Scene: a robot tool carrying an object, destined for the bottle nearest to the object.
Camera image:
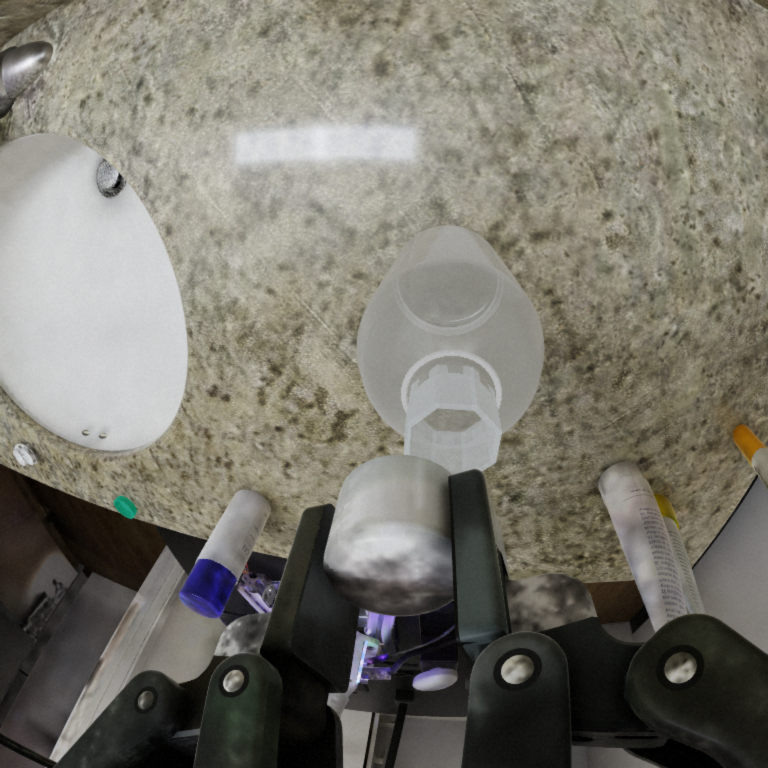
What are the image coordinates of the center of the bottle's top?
(452, 445)
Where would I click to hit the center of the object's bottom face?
(401, 505)
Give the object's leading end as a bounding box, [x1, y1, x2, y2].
[339, 454, 464, 546]
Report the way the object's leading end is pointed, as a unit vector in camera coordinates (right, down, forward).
[0.07, -0.43, 0.90]
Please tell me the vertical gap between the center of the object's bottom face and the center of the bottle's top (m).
0.0086 m
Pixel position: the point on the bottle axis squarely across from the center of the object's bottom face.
(452, 470)
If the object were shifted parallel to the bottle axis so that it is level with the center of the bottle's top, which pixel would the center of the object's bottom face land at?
(404, 479)
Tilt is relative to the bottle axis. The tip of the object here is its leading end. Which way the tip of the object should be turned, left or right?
It should be turned to the right.
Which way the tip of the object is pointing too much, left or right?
It points too much to the left.
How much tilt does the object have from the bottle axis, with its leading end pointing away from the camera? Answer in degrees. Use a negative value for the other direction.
+3.9
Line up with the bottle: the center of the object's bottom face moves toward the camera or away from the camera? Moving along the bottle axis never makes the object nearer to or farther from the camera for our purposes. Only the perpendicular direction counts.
toward
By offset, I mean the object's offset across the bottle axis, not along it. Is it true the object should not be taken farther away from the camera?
Yes
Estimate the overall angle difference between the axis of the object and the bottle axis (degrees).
5.1 degrees
